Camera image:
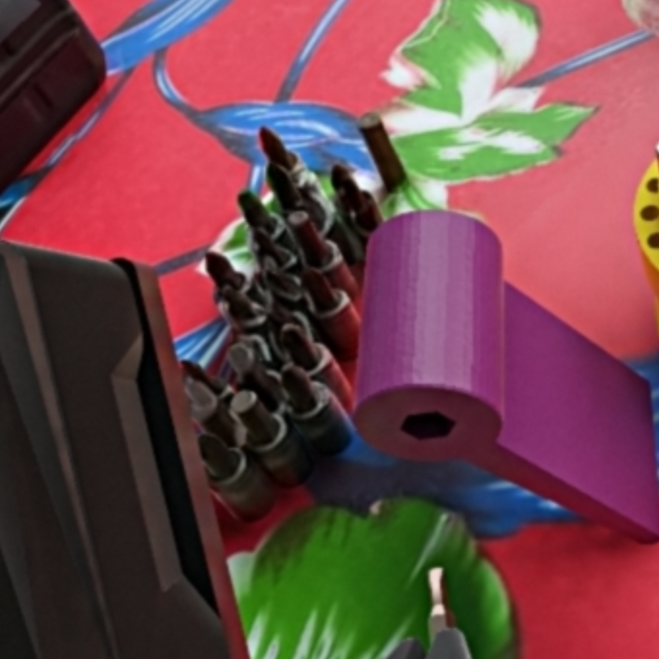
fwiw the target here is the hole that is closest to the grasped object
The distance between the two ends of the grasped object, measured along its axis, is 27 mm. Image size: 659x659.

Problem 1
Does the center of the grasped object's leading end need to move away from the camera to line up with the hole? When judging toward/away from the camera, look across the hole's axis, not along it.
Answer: no

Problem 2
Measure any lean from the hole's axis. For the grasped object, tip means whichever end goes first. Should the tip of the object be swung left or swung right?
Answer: It should be swung right.
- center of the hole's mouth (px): [427, 425]
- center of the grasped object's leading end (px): [435, 569]
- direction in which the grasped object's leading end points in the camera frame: [-0.14, -0.74, 0.66]

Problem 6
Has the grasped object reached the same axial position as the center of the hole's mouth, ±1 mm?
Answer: no
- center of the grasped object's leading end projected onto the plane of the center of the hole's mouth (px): [439, 434]
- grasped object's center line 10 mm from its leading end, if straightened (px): [433, 628]
